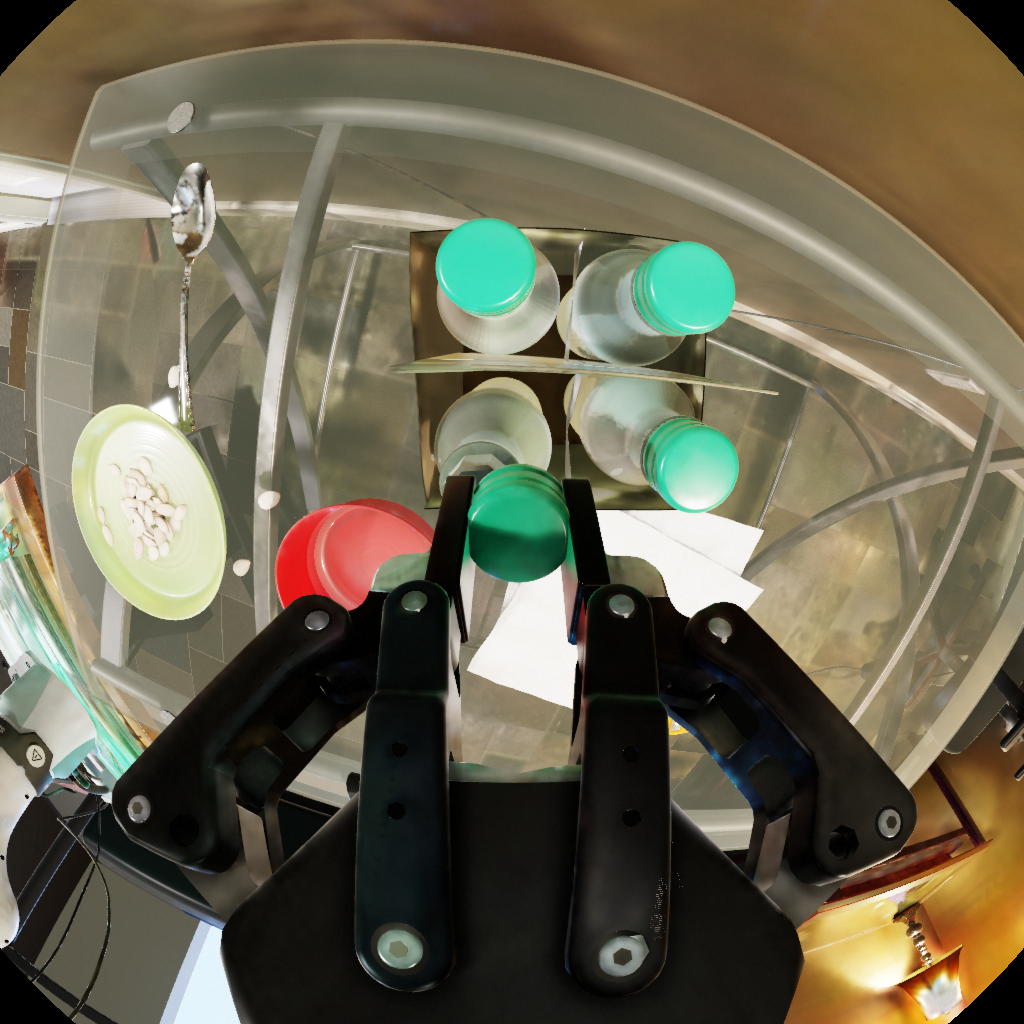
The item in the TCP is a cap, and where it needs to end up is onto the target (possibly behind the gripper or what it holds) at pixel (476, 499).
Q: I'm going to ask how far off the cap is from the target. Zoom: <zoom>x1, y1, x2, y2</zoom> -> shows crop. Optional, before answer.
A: <zoom>390, 320, 680, 610</zoom>
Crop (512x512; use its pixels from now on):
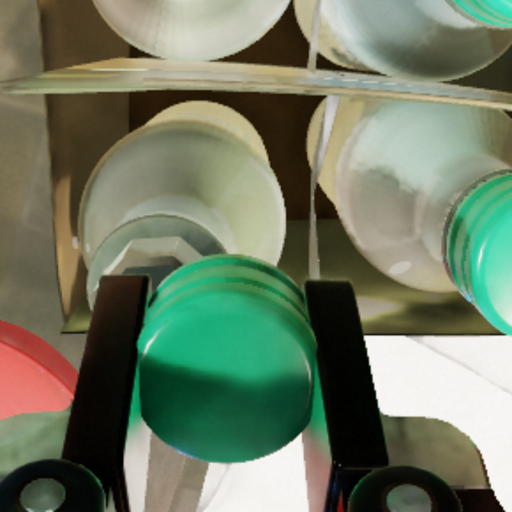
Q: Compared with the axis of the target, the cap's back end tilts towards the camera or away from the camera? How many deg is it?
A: Away, 4°
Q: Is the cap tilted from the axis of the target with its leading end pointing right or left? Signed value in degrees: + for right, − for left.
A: 0
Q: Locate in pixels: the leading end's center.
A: [228, 335]
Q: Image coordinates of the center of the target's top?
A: [153, 316]
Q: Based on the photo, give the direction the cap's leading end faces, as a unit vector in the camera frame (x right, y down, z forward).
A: [0.03, -0.40, 0.91]
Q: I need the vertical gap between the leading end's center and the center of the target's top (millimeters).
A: 7.0 mm
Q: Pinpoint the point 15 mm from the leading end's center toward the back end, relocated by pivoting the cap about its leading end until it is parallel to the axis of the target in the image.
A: [228, 374]
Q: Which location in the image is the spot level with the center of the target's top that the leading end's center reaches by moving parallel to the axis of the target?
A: [228, 319]
